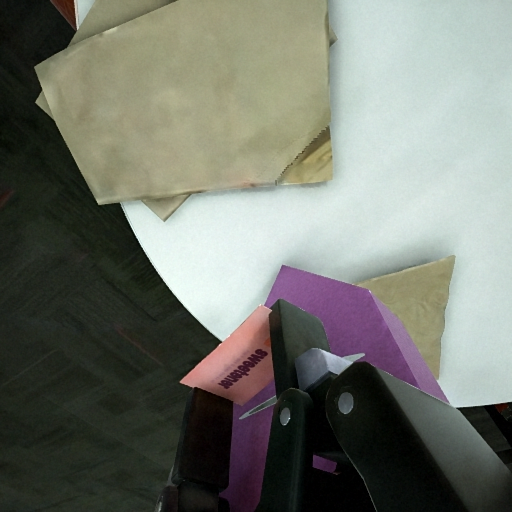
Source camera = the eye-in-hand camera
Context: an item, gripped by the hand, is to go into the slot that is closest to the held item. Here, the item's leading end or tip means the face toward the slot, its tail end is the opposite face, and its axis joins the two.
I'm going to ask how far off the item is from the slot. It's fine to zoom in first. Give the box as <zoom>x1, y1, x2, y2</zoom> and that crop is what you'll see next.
<zoom>160, 270, 400, 510</zoom>
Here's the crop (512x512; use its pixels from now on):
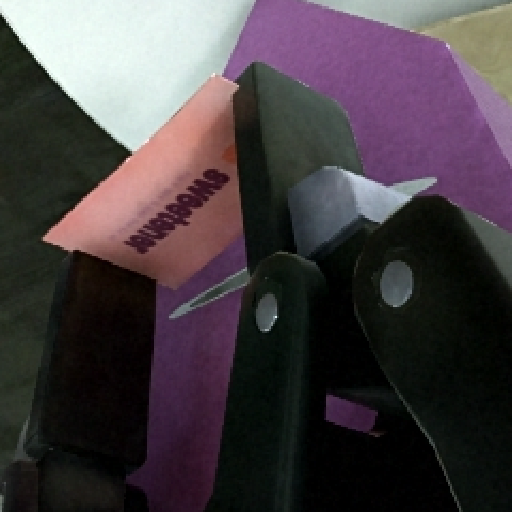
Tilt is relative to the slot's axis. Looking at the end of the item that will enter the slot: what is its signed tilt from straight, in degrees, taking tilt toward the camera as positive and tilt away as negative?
4°
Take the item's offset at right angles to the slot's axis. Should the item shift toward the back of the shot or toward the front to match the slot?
Toward the back
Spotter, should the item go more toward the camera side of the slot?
No
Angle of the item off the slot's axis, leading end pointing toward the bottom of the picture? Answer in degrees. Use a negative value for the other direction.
-9
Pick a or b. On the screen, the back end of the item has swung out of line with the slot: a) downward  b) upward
a
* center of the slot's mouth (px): [285, 256]
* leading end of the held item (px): [253, 226]
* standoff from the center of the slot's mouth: 15.0 mm
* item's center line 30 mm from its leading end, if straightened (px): [147, 154]
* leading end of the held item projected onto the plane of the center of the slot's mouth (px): [300, 257]
